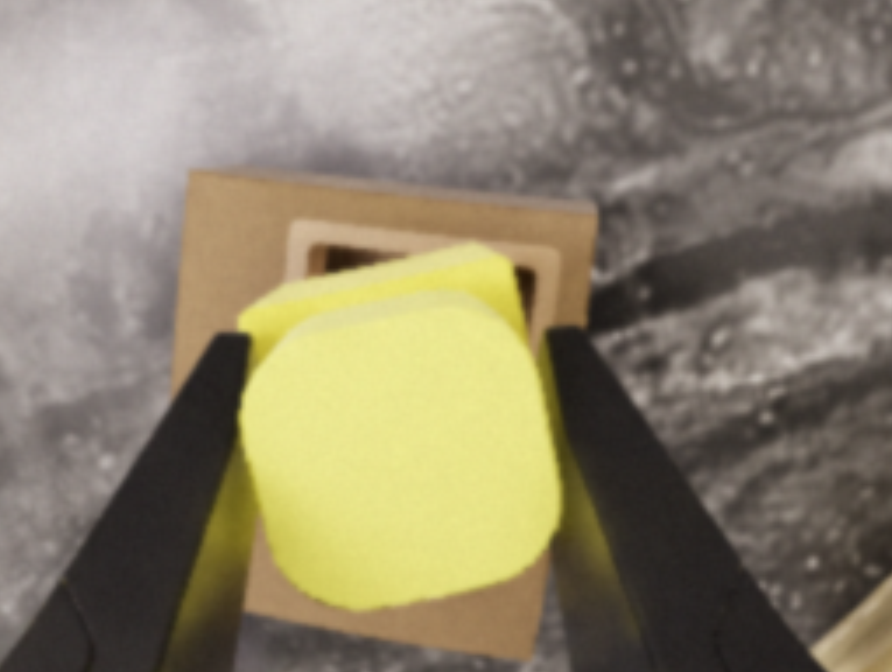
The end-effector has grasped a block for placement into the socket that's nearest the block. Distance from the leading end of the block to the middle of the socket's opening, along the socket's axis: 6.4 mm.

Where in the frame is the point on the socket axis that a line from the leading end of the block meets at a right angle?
(402,377)
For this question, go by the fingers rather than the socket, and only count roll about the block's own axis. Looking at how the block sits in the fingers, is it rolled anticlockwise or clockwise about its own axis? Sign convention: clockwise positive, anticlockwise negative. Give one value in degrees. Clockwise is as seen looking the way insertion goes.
-11
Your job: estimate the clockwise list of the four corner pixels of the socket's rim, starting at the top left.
(308,241), (537,268), (509,489), (288,455)
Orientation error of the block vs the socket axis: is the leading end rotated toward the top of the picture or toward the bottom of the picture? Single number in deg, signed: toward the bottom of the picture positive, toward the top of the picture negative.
+4
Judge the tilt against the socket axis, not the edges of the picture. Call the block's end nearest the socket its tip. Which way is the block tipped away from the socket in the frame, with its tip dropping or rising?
dropping
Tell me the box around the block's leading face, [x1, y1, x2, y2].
[276, 240, 525, 483]
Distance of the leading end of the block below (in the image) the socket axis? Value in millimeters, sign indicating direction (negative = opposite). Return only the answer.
-2
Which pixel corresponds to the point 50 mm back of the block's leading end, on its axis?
(402,444)
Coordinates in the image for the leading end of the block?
(401,365)
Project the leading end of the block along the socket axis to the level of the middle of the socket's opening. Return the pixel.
(408,355)
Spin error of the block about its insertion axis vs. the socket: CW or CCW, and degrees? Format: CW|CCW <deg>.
CCW 19
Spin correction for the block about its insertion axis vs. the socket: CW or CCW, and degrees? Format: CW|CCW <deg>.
CW 19
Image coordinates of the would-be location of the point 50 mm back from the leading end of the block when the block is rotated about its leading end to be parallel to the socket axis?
(314,475)
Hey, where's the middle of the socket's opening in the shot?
(409,367)
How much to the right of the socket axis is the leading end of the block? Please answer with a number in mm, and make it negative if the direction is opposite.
0
